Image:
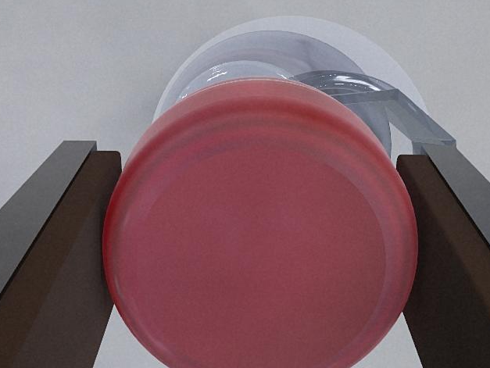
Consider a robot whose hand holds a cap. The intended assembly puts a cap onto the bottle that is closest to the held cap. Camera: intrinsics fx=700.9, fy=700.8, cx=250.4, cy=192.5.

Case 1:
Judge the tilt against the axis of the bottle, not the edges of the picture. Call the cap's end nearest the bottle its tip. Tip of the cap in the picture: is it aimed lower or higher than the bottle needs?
higher

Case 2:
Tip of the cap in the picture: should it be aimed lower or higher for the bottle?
lower

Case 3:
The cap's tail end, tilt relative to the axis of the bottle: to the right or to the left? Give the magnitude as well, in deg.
5° left

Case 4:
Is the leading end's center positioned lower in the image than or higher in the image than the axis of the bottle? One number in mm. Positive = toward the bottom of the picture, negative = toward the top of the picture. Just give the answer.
1.4

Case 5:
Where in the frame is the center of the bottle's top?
(365, 189)

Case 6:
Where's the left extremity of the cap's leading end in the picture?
(125, 205)

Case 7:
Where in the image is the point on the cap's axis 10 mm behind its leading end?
(258, 237)

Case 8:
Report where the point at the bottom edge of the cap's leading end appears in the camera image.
(257, 325)

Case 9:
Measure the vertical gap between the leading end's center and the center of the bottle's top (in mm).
6.1

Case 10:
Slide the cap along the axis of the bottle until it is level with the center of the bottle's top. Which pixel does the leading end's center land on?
(253, 201)

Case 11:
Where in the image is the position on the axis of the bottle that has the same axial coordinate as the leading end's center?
(378, 194)

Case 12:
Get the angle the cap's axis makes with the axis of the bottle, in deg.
12
